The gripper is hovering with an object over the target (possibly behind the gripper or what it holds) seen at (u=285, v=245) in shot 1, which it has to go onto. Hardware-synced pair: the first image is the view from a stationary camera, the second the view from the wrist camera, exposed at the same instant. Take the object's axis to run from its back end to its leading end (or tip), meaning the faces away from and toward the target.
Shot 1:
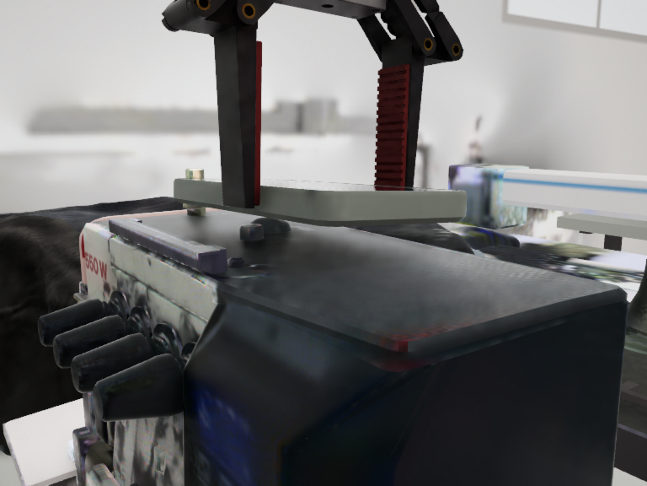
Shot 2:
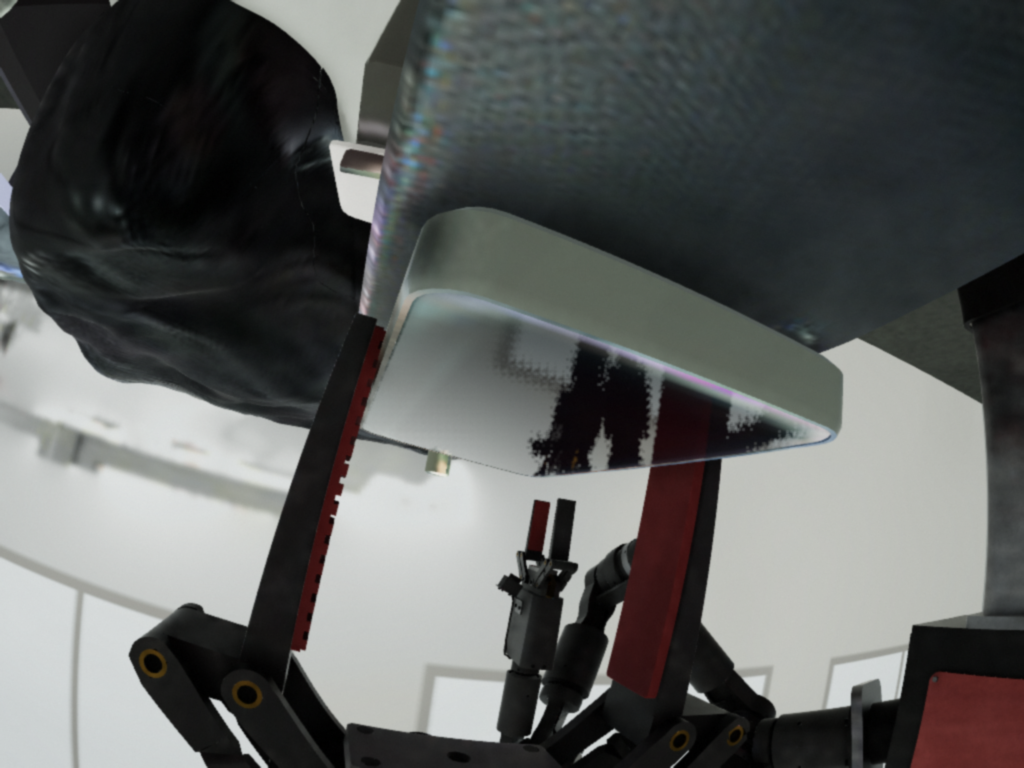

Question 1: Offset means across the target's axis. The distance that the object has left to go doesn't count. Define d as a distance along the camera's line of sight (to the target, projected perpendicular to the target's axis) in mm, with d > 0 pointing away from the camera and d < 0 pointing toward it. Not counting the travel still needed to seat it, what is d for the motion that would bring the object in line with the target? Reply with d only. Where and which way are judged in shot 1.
-9.3
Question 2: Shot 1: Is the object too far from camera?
Yes
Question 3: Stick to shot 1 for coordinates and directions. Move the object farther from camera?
No
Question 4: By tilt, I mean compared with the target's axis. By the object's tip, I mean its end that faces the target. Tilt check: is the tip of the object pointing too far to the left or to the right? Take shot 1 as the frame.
left
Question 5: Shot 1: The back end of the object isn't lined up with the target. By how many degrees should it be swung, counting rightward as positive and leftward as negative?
-2°
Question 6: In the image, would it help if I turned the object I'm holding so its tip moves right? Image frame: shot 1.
Yes
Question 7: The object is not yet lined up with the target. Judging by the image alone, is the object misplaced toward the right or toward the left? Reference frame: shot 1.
Toward the right
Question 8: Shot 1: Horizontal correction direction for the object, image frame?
left
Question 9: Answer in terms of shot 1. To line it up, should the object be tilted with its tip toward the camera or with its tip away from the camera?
Tilt it 4° with its tip away from the camera.
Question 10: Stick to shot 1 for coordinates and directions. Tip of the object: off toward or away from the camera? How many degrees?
Toward, 4°
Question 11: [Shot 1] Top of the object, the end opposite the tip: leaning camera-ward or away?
Away
